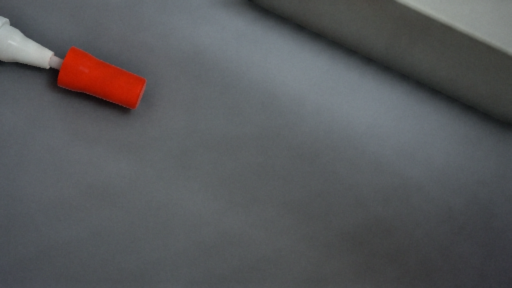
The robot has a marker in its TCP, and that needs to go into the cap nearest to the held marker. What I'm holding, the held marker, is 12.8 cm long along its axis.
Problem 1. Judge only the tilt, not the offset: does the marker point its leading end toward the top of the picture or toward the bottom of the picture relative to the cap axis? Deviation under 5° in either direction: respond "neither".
neither
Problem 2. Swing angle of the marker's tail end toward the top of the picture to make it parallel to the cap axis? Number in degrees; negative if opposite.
0
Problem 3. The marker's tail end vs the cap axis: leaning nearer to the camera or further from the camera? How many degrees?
0°
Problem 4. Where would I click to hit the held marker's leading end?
(64, 66)
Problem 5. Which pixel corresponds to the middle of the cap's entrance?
(65, 66)
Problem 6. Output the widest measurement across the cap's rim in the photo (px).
37 px
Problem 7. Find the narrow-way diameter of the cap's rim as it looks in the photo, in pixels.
7 px
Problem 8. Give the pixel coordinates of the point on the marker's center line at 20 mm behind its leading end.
(9, 44)
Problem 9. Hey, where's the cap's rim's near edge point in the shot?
(62, 64)
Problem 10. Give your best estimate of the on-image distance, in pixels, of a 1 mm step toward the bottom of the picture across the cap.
2.9
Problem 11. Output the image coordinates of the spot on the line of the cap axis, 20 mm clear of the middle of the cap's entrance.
(9, 44)
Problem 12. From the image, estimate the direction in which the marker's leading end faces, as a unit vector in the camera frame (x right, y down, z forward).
[0.93, 0.36, 0.06]
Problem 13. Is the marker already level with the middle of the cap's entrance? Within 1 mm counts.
Yes
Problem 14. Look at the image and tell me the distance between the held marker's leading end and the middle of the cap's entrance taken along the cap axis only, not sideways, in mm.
0.6 mm
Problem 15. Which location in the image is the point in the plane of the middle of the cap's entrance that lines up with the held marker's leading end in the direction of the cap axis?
(66, 66)
